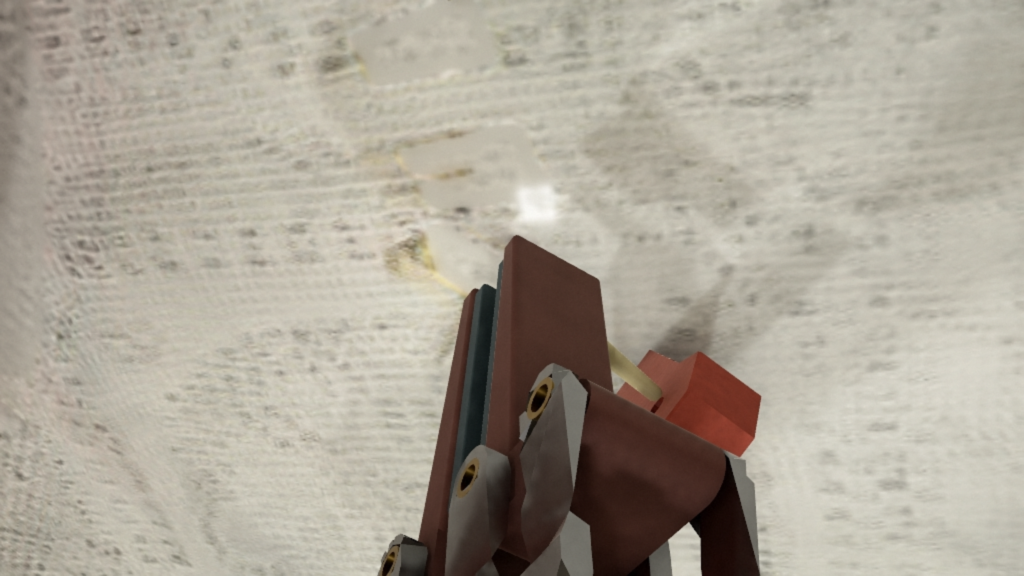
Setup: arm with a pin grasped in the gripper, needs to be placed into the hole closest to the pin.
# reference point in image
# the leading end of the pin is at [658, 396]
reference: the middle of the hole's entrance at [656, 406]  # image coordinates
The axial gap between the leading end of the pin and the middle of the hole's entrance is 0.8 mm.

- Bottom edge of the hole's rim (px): [648, 416]
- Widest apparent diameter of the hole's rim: 24 px
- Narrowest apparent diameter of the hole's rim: 6 px
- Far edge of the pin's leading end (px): [656, 395]
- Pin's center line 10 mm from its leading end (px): [623, 367]
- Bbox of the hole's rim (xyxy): [648, 396, 663, 416]
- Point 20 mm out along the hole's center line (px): [580, 351]
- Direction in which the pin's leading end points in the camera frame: [0.76, 0.63, 0.13]
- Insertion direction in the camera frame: [0.81, 0.59, 0.03]
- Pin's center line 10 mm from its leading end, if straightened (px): [620, 369]
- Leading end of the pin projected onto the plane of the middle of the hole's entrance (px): [661, 399]
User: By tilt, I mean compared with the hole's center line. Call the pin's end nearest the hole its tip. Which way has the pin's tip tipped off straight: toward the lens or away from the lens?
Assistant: Away from the lens, by 5.7°.
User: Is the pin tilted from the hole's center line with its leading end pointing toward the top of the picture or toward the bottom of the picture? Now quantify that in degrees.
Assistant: 3.3° down
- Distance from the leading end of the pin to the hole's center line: 2.0 mm
